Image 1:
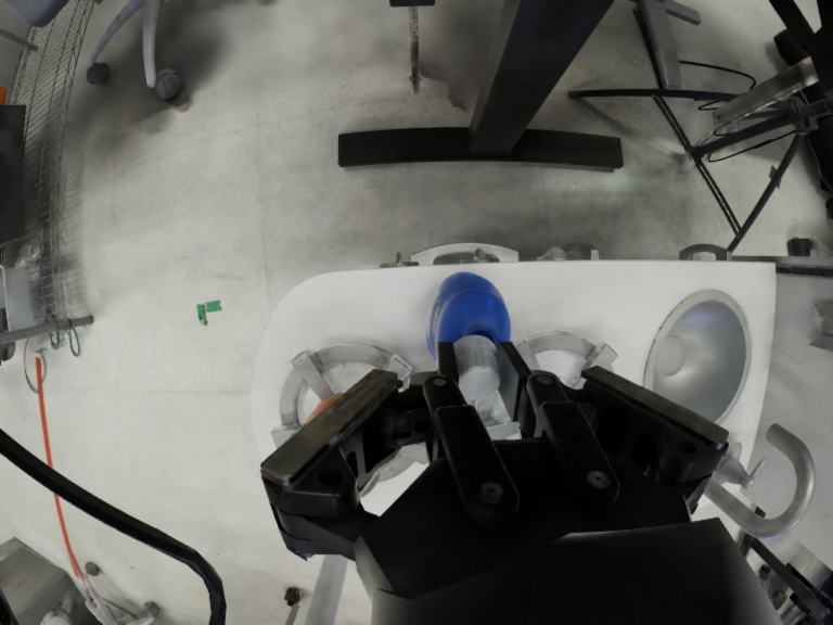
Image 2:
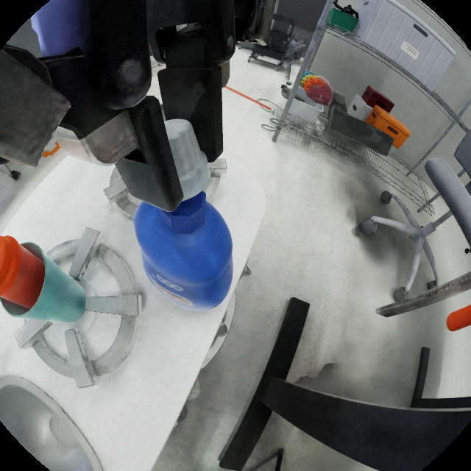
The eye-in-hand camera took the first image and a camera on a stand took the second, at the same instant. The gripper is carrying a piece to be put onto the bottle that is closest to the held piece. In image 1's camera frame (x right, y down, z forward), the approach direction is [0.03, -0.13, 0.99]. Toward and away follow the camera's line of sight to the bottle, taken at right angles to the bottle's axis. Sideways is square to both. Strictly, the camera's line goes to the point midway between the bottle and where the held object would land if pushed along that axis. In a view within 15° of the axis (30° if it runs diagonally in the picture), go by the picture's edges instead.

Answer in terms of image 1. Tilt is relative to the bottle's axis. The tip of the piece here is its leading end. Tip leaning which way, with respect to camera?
Toward the camera.
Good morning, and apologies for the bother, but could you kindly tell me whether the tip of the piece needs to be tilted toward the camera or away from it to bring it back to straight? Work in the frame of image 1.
Away
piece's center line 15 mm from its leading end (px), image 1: (476, 373)
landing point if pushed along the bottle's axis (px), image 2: (180, 187)
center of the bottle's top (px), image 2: (183, 199)
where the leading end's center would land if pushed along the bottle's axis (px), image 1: (471, 354)
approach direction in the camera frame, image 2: [-0.18, 0.47, 0.86]
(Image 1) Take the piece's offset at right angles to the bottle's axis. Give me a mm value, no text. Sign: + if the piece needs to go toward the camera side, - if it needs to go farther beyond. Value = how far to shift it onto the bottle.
1
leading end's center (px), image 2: (180, 181)
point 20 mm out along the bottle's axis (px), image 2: (182, 161)
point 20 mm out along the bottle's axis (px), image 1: (488, 356)
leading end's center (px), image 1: (472, 356)
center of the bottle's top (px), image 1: (481, 346)
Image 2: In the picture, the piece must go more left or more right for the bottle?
More right
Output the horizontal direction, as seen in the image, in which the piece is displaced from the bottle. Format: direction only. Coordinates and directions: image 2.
left
